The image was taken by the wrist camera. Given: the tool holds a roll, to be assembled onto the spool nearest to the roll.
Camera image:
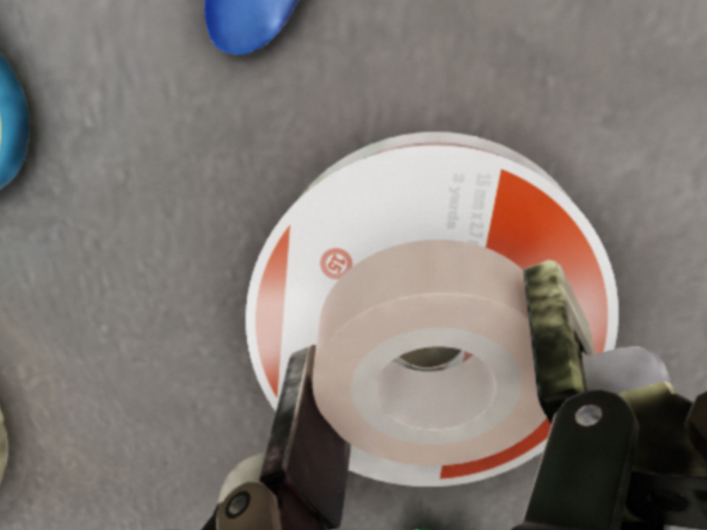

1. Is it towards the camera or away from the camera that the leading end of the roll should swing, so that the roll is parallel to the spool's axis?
away
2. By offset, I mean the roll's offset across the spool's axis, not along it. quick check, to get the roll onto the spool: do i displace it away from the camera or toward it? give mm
away from the camera, 8.8 mm
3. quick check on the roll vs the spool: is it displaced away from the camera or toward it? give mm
toward the camera, 8.8 mm
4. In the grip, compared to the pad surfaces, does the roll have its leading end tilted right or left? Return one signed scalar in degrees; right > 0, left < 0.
-3
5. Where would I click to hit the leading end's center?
(430, 331)
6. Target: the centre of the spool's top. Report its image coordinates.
(427, 335)
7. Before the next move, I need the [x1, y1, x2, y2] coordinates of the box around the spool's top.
[246, 145, 617, 486]
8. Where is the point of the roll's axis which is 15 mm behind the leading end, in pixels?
(434, 377)
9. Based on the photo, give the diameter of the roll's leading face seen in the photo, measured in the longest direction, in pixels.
226 px
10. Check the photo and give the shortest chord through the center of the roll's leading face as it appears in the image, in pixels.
169 px
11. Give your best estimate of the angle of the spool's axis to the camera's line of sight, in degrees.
24°
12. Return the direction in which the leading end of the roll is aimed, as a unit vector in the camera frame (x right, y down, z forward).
[0.04, -0.66, 0.75]
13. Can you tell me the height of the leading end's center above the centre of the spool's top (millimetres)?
18.2 mm
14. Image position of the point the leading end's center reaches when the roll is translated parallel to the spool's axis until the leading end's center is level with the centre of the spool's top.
(428, 304)
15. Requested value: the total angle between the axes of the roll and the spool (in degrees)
18°
